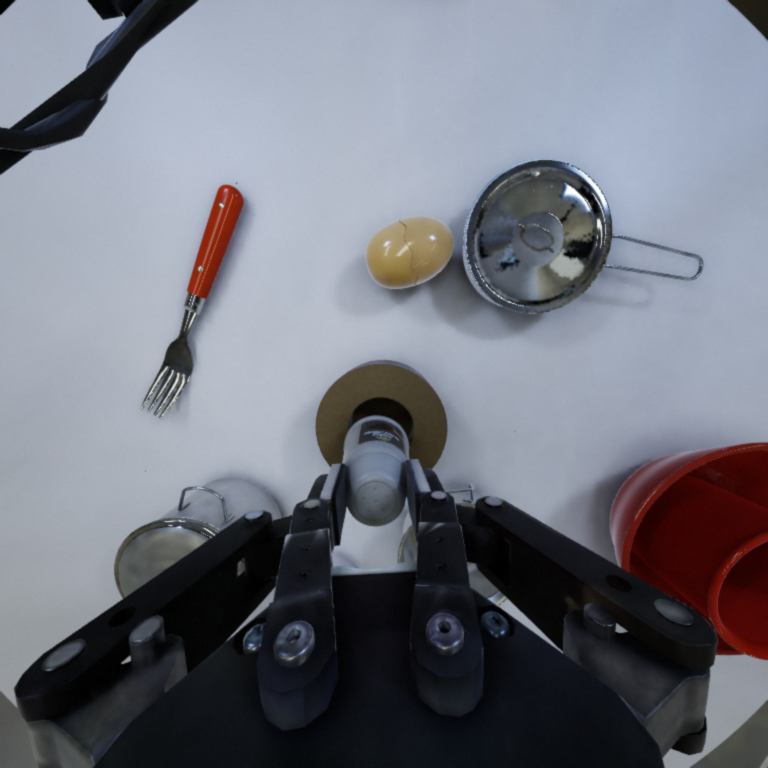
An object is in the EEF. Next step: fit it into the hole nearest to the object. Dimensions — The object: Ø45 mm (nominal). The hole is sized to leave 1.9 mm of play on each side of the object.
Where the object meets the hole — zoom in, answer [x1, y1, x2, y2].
[280, 340, 470, 530]
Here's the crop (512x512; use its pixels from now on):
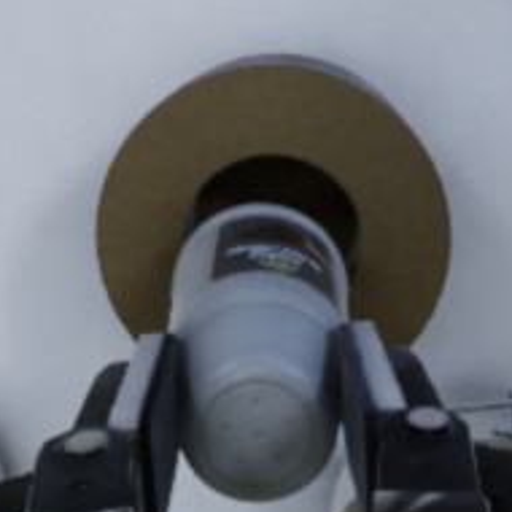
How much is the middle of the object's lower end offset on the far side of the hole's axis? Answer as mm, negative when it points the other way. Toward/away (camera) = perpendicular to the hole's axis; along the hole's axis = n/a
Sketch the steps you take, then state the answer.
Leading end at (259, 285), hole at (271, 242)
Gap along the axis ≈ 9.5 mm
Pushed straight in, it lands at (262, 273)
Its miss has a component of 31.5 px away from the camera
Scale that way ≈ 3.53 px/mm
Offset = 31.5 / 3.53 = 8.9 mm
So: 8.9
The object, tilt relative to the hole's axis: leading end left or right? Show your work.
Leading end at (259, 285)
50 mm back along its center line: (258, 374)
If it were straight, that would be at (244, 378)
The difference has a component of 13.0 px right
At about 5.07 px/mm, that's 13.0 / 5.07 = 2.6 mm
Its tail end leans asin(2.6 / 50) = 3° that way, so its leading end points left
So: left
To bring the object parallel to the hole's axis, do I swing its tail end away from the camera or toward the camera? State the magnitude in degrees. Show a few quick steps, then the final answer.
If it were straight, the object would be seen about 21° from end-on
It's seen about 20° from end-on
Its tail end leans 21 - 20 = 1° toward the camera, so its leading end points away from the camera
So: away, 1°
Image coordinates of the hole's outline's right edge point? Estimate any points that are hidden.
(360, 257)
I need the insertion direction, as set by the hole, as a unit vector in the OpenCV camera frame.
[0.04, -0.15, 0.99]
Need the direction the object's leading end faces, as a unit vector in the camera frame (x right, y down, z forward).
[-0.02, -0.14, 0.99]
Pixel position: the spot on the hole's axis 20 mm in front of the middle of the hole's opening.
(268, 268)
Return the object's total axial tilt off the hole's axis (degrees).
3°
